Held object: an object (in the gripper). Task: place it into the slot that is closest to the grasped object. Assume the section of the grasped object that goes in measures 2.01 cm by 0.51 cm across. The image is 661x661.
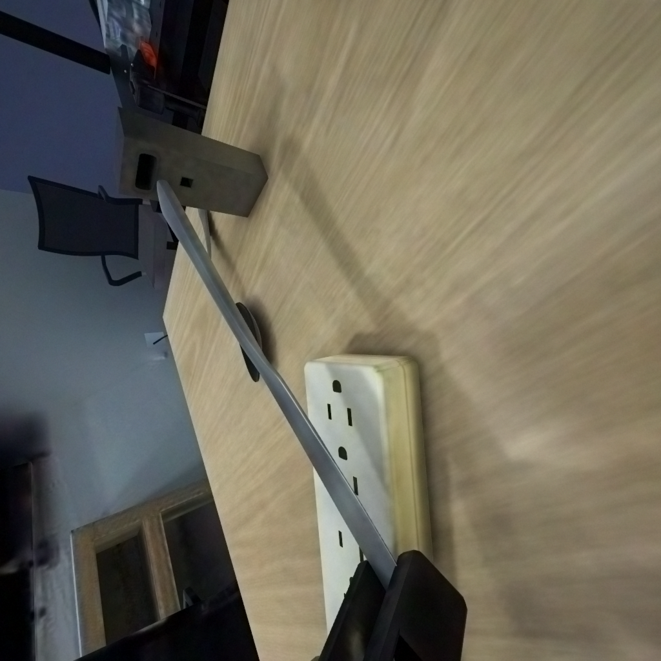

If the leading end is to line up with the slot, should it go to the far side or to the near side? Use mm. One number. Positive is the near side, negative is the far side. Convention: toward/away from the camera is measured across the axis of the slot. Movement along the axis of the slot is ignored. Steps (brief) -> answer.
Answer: Leading end at (160, 189), slot at (146, 173)
Gap along the axis ≈ 17.0 mm
Pushed straight in, it lands at (154, 166)
Its miss has a component of 7.0 px to the near side
Scale that way ≈ 1.61 px/mm
Offset = 7.0 / 1.61 = 4.3 mm
=> -4.3
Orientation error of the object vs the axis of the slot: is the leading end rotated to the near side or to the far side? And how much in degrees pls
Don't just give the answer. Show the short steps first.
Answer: Leading end at (160, 189)
50 mm back along its center line: (197, 254)
If it were straight, that would be at (179, 266)
The difference has a component of 8.1 px to the near side
At about 1.27 px/mm, that's 8.1 / 1.27 = 6.4 mm
Its tail end leans asin(6.4 / 50) = 7° that way, so its leading end points to the far side
=> 7 degrees to the far side
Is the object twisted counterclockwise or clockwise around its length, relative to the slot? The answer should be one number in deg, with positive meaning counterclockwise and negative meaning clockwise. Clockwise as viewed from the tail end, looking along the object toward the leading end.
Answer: 13
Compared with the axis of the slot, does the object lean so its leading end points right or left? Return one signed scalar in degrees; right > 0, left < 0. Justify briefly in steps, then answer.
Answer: Leading end at (160, 189)
50 mm back along its center line: (197, 254)
If it were straight, that would be at (179, 266)
The difference has a component of 19.7 px right
At about 2.24 px/mm, that's 19.7 / 2.24 = 8.8 mm
Its tail end leans asin(8.8 / 50) = 10° that way, so its leading end points left
=> -10
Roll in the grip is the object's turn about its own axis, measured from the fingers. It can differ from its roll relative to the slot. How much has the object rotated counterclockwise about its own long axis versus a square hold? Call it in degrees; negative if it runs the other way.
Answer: 13
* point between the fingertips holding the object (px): (408, 575)
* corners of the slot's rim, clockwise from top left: (139, 152), (158, 157), (151, 191), (134, 187)
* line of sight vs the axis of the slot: 41 degrees
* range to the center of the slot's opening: 21.5 cm
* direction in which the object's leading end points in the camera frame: [-0.54, -0.78, 0.32]
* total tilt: 13 degrees
